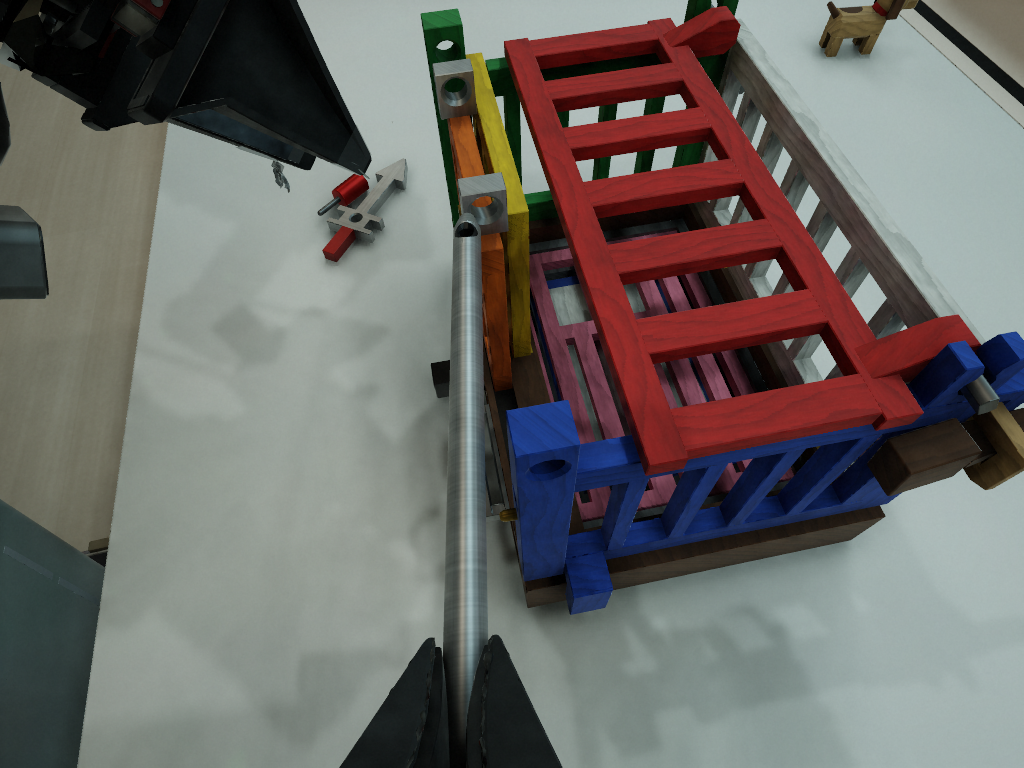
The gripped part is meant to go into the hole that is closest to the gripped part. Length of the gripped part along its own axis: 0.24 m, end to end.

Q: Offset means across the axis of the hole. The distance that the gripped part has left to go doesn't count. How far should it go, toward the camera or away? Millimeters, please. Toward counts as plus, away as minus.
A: -5 mm
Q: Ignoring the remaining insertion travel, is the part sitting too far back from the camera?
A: No.
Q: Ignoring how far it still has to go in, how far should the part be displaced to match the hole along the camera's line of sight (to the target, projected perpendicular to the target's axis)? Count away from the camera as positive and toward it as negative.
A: +5 mm
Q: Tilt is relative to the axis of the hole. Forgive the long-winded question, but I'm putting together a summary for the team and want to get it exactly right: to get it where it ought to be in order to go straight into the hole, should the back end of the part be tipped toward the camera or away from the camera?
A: Away
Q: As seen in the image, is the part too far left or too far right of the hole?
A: Too far left
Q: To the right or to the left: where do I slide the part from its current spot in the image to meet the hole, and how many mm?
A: To the right, 6 mm
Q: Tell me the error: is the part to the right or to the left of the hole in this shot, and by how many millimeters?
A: To the left, 6 millimeters
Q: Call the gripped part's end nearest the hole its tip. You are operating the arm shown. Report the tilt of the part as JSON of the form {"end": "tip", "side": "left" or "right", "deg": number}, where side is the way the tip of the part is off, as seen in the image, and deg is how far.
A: {"end": "tip", "side": "right", "deg": 8}
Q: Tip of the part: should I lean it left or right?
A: Left.
